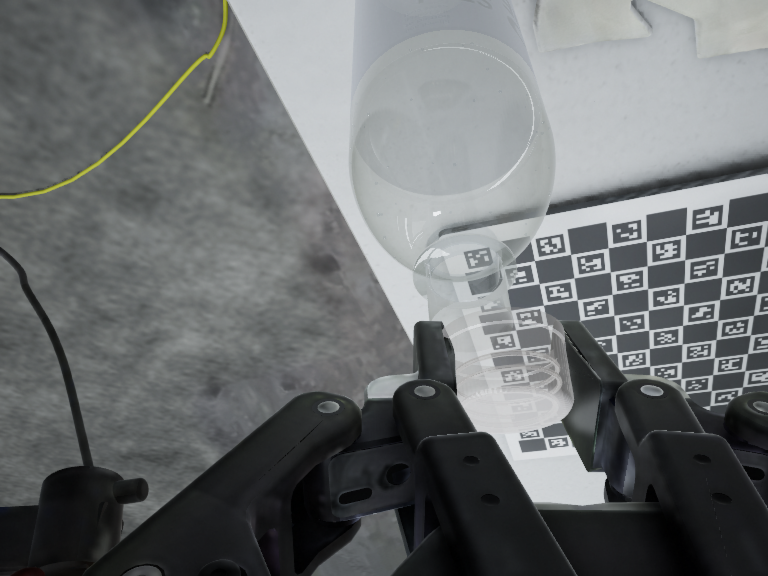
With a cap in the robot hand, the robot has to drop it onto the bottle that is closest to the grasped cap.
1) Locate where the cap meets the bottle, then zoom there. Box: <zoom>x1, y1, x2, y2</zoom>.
<zoom>350, 130, 700, 480</zoom>
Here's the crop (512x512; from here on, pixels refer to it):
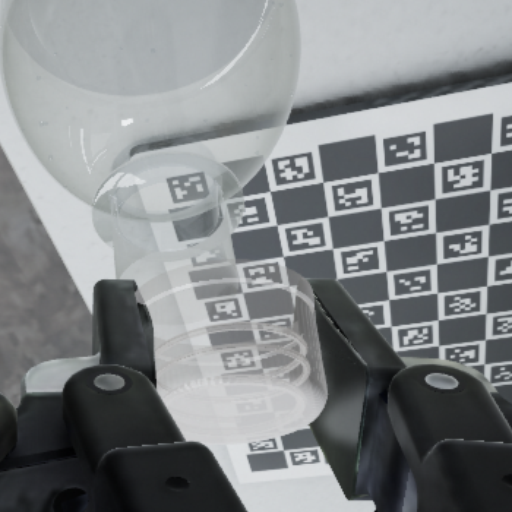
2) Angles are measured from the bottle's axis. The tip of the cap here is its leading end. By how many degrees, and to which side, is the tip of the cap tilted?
2.4° to the right
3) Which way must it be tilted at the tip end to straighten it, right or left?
left
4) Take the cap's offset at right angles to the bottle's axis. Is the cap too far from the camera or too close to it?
Too close to the camera, by 13.0 mm.
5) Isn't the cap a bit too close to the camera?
Yes
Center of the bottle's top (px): (168, 217)
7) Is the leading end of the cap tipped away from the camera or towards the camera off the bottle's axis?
Towards
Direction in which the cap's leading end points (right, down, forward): [0.00, -0.85, 0.53]
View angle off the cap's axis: 62.6 degrees
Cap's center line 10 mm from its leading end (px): (225, 359)
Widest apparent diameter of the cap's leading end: 185 px
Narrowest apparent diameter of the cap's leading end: 84 px
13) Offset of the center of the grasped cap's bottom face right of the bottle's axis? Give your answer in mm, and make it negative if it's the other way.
7.0
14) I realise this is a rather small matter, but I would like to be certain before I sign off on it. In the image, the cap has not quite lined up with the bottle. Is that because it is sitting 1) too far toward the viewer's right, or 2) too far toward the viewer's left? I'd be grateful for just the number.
1
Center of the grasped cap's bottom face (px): (219, 305)
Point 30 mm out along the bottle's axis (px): (183, 336)
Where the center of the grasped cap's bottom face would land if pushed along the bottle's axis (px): (197, 166)
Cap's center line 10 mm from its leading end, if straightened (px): (227, 353)
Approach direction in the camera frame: [-0.01, -0.73, 0.68]
